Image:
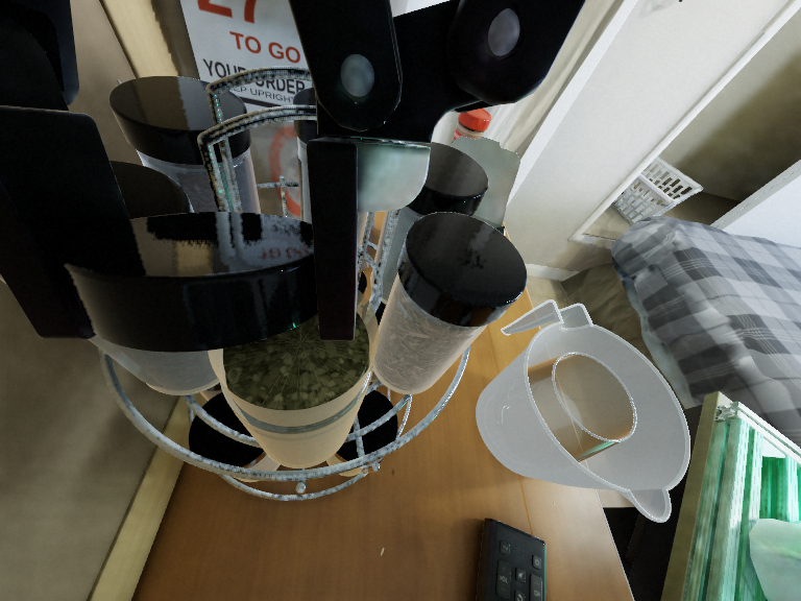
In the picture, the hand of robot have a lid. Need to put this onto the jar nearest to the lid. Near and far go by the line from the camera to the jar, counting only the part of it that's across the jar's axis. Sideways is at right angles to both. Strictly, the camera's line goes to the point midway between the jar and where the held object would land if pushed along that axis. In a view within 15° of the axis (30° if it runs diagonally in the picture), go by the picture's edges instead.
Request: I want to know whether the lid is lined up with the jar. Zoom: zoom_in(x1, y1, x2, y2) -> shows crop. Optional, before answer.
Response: zoom_in(0, 40, 460, 500)
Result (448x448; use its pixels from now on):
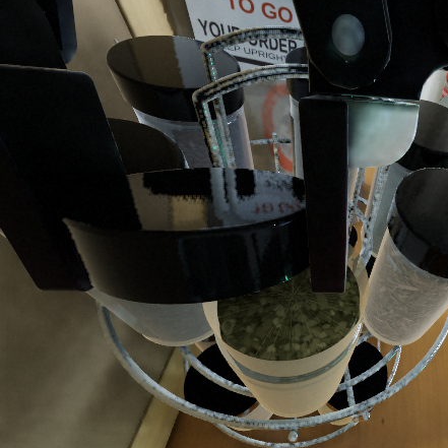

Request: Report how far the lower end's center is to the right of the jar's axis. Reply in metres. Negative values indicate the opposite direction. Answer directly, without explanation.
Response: -0.0129

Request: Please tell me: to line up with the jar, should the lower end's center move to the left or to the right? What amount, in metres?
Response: Right, 0.0129 m

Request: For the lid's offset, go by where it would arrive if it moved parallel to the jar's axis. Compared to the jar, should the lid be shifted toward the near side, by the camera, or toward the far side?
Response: Toward the near side, 9.9 mm.

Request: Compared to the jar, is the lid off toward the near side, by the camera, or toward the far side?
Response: Toward the far side, 9.9 mm.

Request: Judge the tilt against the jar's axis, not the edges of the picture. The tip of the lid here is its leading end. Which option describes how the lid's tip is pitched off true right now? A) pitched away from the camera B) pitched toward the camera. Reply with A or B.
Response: B

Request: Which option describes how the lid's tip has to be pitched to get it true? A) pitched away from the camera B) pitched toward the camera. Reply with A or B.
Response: A
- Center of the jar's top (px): (293, 295)
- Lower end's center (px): (223, 244)
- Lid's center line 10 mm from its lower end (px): (215, 202)
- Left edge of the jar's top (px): (216, 315)
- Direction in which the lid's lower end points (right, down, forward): [-0.10, 0.88, 0.46]
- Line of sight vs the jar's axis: 27°
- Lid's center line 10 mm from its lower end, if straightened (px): (212, 214)
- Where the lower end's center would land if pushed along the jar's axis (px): (235, 276)
